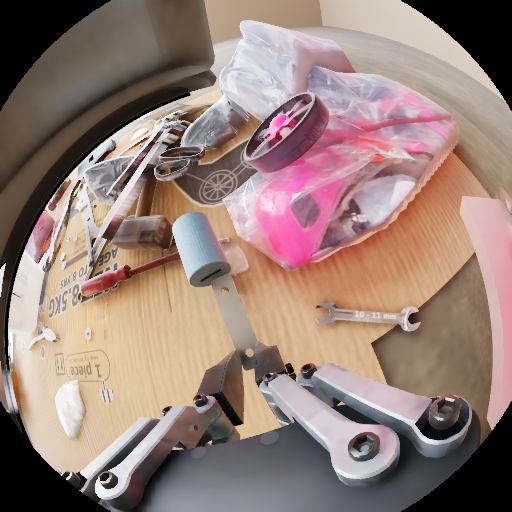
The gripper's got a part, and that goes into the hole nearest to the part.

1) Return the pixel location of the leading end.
(220, 277)
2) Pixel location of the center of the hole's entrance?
(210, 275)
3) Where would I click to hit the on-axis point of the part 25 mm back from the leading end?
(232, 309)
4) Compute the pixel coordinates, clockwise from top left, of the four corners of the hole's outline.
(199, 280), (220, 268), (222, 270), (201, 282)
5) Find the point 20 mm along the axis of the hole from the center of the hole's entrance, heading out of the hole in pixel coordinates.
(221, 299)
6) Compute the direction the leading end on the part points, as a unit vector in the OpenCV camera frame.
[-0.38, -0.85, 0.36]
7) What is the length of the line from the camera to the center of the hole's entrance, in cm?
14.7 cm
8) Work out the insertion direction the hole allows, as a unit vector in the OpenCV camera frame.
[-0.45, -0.78, 0.43]
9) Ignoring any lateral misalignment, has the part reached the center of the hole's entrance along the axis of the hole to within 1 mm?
no
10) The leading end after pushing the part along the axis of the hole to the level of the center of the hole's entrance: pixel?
(218, 273)
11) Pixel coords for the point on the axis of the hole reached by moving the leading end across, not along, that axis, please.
(212, 279)
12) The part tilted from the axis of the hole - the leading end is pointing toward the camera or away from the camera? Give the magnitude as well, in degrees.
6° toward
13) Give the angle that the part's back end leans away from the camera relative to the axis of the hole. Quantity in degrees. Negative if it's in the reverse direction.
+6
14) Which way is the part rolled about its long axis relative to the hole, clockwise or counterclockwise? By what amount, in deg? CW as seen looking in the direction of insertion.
3° clockwise
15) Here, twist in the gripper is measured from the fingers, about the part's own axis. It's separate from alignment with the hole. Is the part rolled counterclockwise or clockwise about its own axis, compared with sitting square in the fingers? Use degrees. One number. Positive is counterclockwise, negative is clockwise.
+3
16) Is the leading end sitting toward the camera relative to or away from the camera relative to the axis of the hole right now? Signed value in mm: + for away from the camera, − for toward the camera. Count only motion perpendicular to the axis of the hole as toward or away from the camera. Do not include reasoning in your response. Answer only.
+1.9
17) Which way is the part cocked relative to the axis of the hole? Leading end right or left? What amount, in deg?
4° right
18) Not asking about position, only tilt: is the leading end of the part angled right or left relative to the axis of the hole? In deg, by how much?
4° right
